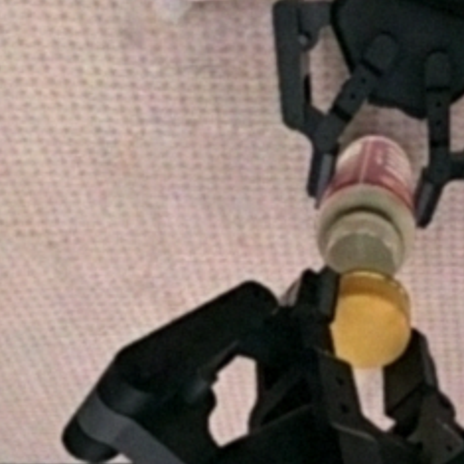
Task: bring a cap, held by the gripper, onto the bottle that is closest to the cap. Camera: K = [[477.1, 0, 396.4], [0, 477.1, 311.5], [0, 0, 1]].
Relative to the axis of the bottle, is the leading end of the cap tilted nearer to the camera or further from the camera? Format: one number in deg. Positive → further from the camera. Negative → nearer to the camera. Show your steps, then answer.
Leading end at (364, 308)
10 mm back along its center line: (363, 322)
If it were straight, that would be at (363, 320)
The difference has a component of 2.1 px further from the camera
At about 2.06 px/mm, that's 2.1 / 2.06 = 1.0 mm
Its tail end leans asin(1.0 / 10) = 6° that way, so its leading end points nearer to the camera
So: -6
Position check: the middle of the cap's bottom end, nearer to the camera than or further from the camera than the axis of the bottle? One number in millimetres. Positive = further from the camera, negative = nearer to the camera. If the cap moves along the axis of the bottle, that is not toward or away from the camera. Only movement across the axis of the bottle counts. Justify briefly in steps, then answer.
Leading end at (364, 308), bottle at (360, 265)
Gap along the axis ≈ 19.6 mm
Pushed straight on, it lands at (367, 287)
Its miss has a component of 20.3 px further from the camera
Scale that way ≈ 1.96 px/mm
Offset = 20.3 / 1.96 = 10.4 mm
So: 10.4
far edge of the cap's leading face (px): (359, 343)
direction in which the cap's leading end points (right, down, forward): [0.03, -0.59, 0.80]
